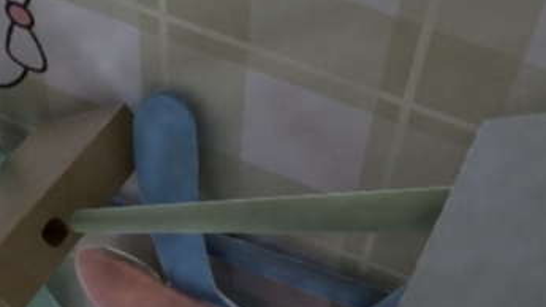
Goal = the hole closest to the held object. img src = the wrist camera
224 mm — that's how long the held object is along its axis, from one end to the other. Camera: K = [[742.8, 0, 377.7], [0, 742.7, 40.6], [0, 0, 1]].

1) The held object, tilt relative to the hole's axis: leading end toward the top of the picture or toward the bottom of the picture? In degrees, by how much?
3 degrees up
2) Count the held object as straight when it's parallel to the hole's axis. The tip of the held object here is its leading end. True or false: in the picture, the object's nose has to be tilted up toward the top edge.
False
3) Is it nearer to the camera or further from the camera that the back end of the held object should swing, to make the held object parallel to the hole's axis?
further
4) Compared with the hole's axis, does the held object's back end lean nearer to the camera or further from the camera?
nearer
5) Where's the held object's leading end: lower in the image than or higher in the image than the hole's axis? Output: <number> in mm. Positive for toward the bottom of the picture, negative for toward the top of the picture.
-2.0
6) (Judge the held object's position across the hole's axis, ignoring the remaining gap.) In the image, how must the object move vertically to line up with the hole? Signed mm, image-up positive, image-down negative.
-2.0 mm
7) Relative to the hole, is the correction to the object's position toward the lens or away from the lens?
Toward the lens
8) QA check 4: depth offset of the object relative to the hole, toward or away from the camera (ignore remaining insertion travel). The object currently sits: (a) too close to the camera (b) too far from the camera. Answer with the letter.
b
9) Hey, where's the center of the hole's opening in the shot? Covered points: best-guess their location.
(55, 232)
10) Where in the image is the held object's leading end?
(76, 221)
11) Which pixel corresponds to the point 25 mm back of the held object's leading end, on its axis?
(141, 219)
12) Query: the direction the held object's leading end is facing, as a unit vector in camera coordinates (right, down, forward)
[-0.81, 0.15, 0.56]
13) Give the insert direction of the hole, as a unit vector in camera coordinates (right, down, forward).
[-0.84, 0.20, 0.51]
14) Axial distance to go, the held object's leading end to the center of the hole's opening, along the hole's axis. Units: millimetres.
5.2 mm
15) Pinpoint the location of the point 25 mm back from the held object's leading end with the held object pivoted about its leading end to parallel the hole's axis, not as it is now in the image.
(145, 212)
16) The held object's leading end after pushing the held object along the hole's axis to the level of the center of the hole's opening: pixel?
(63, 223)
